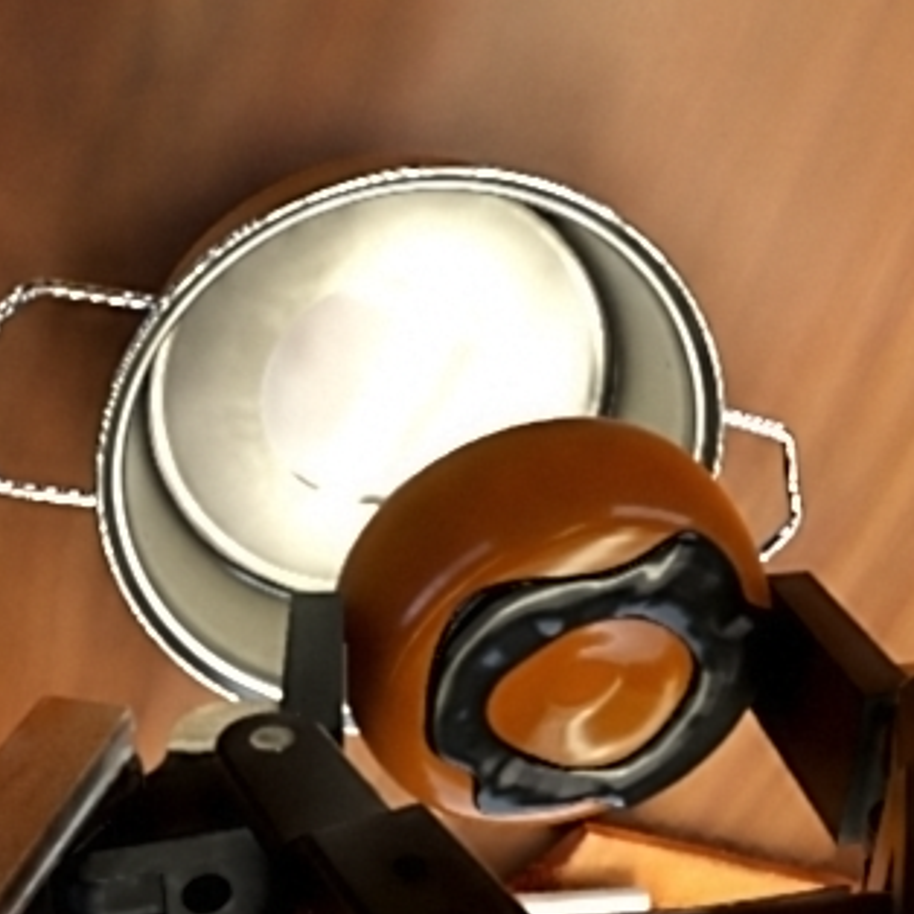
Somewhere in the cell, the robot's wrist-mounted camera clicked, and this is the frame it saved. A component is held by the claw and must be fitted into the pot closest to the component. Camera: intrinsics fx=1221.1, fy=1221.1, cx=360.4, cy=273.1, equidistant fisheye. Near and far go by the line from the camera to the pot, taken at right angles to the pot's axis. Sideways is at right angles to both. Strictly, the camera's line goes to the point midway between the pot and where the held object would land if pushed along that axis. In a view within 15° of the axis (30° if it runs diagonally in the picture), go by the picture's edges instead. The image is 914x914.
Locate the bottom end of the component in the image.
(528, 580)
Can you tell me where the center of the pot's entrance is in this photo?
(425, 485)
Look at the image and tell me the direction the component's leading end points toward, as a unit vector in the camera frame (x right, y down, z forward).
[-0.18, -0.40, 0.90]
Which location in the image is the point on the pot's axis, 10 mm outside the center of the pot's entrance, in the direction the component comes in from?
(439, 519)
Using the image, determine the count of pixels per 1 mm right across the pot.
6.6
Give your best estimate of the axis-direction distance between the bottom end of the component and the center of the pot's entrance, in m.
0.016
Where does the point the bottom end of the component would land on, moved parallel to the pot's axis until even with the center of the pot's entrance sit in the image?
(500, 525)
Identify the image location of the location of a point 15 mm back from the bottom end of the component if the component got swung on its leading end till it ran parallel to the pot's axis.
(560, 640)
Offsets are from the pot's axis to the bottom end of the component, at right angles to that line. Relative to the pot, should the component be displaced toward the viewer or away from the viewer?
Toward the viewer
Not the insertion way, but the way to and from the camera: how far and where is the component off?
13 mm too far from the camera
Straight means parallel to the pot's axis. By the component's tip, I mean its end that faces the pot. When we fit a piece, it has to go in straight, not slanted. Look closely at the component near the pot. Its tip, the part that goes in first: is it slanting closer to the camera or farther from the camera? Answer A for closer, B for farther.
A
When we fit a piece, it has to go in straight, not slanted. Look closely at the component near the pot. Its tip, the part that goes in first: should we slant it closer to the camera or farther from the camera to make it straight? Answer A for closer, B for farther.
B
